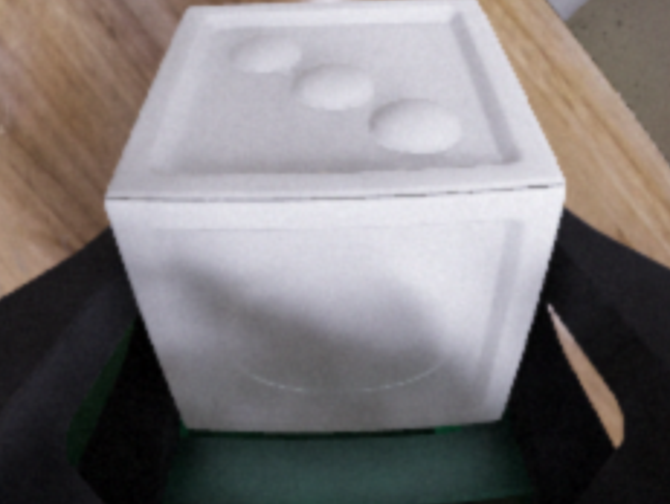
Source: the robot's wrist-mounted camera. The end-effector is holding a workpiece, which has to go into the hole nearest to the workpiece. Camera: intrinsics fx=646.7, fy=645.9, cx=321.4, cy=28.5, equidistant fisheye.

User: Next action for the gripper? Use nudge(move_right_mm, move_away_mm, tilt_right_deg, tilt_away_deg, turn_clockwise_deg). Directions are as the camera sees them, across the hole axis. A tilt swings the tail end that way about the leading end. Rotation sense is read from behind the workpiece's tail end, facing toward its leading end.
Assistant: nudge(-7.6, 0.7, 0, 8, 0)

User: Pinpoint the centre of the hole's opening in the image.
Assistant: [302, 327]

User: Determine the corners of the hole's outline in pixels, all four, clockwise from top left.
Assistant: [189, 244], [425, 238], [464, 431], [134, 432]

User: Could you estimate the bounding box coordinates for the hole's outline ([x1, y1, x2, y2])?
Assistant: [134, 238, 464, 432]

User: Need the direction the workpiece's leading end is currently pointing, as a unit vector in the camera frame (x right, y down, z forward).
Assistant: [0.04, 0.90, 0.44]

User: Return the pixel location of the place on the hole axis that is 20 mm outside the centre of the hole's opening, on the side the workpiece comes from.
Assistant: [295, 249]

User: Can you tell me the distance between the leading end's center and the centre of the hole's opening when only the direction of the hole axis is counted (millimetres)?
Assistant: 4 mm

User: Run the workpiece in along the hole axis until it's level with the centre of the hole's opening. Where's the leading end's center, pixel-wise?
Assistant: [341, 327]
